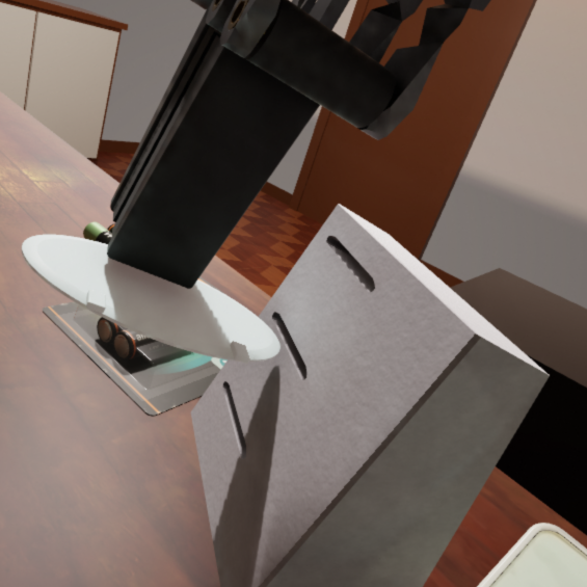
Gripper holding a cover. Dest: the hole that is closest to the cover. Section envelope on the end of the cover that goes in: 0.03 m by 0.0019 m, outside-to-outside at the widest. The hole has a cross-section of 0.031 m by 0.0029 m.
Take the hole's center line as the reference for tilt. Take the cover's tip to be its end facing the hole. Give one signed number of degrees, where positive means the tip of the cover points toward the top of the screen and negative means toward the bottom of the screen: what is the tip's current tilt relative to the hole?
3.5
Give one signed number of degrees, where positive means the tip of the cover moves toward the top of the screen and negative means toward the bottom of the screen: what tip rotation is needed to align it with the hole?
-3.5
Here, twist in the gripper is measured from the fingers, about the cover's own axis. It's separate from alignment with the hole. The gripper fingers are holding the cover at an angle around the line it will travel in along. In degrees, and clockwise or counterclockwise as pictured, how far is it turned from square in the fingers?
5.6 degrees, counterclockwise
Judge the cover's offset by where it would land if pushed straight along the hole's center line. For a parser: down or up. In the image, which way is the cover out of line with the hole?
down
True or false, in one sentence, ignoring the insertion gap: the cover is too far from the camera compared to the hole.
True, it is too far from the camera.
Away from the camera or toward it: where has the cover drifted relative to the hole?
Away from it
